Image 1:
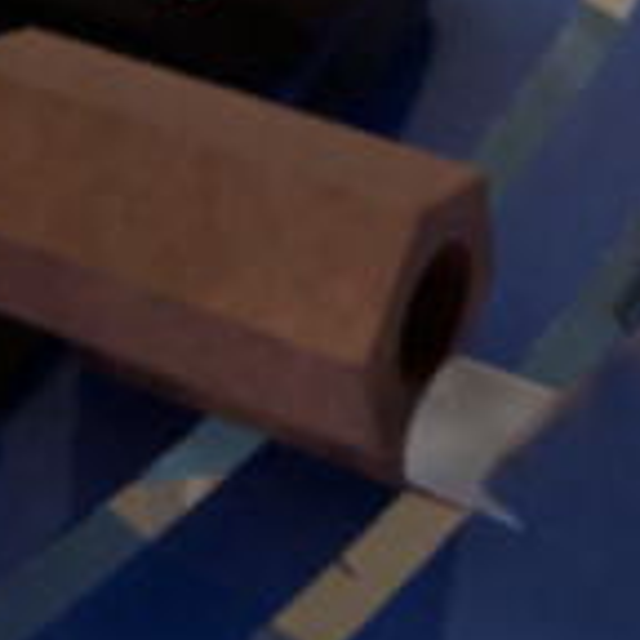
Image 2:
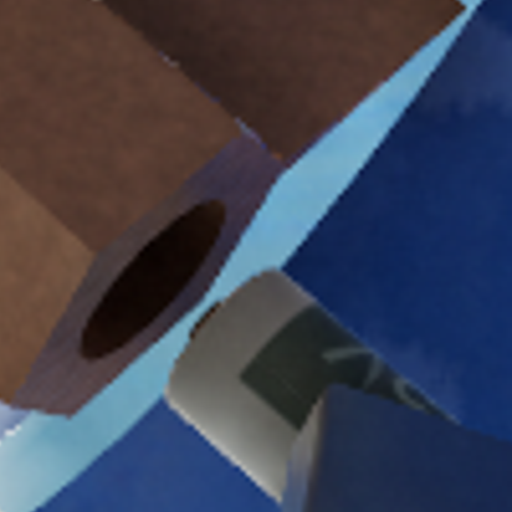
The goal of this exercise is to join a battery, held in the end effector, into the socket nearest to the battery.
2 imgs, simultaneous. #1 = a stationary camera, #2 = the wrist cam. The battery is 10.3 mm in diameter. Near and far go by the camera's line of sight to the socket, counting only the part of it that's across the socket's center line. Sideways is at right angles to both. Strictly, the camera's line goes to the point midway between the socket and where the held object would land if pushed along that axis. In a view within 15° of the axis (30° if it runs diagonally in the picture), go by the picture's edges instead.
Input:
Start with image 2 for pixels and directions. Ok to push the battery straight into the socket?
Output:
No. Move the battery 7.4 mm toward the viewer. Then guide it straight in.
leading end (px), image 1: (421, 414)
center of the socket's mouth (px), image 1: (434, 315)
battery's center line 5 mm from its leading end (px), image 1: (480, 437)
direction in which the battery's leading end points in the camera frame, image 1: [-0.89, -0.36, 0.29]
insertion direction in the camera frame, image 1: [-0.89, -0.35, 0.31]
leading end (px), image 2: (205, 319)
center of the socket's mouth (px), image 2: (154, 280)
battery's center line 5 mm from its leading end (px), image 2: (267, 373)
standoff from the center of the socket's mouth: 1.9 mm
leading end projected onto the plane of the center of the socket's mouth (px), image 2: (183, 299)
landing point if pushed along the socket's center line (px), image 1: (399, 406)

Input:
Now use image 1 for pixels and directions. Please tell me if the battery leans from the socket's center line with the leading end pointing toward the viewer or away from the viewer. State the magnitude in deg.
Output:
1° toward
